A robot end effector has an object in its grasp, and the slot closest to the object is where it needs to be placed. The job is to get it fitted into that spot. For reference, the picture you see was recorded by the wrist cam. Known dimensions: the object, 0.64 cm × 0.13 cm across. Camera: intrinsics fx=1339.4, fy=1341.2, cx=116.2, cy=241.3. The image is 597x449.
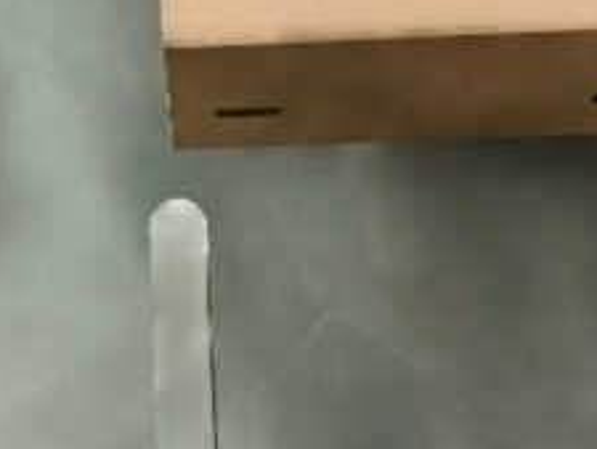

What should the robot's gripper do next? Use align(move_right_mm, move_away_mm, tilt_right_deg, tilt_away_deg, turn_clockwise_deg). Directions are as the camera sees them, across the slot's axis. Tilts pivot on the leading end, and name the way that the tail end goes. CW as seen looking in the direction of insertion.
align(8.2, -0.1, -1, 1, 16)

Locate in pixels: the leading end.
[176, 200]

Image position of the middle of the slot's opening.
[247, 112]

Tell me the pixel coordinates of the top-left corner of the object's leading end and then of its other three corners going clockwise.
[151, 201], [198, 194], [202, 198], [155, 205]

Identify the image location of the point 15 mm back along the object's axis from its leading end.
[182, 332]

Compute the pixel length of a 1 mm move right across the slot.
9.0

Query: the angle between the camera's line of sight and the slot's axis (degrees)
68

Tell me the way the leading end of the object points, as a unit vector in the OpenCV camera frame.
[-0.03, -0.96, 0.29]

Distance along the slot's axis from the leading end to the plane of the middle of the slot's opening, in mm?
9.9 mm

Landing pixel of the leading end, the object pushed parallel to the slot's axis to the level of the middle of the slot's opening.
[174, 116]

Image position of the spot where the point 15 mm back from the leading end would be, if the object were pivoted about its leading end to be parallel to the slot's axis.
[180, 333]

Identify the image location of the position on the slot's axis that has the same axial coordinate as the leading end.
[251, 197]
